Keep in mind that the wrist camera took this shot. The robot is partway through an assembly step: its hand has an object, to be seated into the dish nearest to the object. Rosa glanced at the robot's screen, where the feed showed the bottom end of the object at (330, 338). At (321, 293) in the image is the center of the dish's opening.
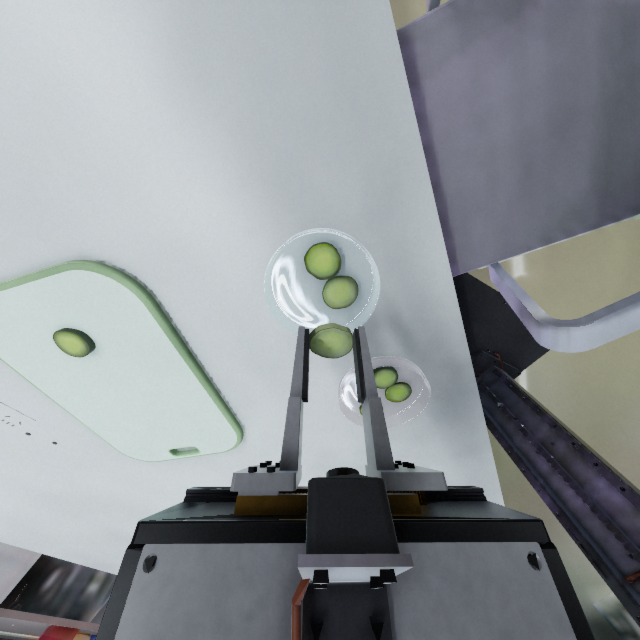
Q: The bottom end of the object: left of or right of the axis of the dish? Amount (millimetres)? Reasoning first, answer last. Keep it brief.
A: Leading end at (330, 338), dish at (321, 293)
Gap along the axis ≈ 37.2 mm
Pushed straight in, it lands at (328, 315)
Its miss has a component of 6.2 px right
Scale that way ≈ 1.15 px/mm
Offset = 6.2 / 1.15 = 5.4 mm
So: right, 5.4 mm
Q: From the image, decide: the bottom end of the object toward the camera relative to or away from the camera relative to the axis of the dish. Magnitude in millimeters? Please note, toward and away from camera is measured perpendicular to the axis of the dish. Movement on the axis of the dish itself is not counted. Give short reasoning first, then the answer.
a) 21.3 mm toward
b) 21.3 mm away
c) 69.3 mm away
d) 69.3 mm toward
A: Leading end at (330, 338), dish at (321, 293)
Gap along the axis ≈ 37.2 mm
Pushed straight in, it lands at (328, 315)
Its miss has a component of 22.6 px away from the camera
Scale that way ≈ 1.06 px/mm
Offset = 22.6 / 1.06 = 21.3 mm
So: b
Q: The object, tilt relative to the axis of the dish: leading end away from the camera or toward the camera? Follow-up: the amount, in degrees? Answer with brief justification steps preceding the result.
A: Leading end at (330, 338)
10 mm back along its center line: (331, 348)
If it were straight, that would be at (330, 346)
The difference has a component of 2.0 px away from the camera
At about 1.18 px/mm, that's 2.0 / 1.18 = 1.7 mm
Its back end leans asin(1.7 / 10) = 10° that way, so its leading end points toward the camera
So: toward, 10 deg
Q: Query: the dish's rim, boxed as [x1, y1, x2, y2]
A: [265, 232, 377, 339]
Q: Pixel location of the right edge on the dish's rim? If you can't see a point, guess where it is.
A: (378, 290)
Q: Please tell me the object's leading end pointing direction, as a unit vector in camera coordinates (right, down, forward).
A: [-0.01, -0.62, 0.79]
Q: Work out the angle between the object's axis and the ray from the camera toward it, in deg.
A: 43 deg
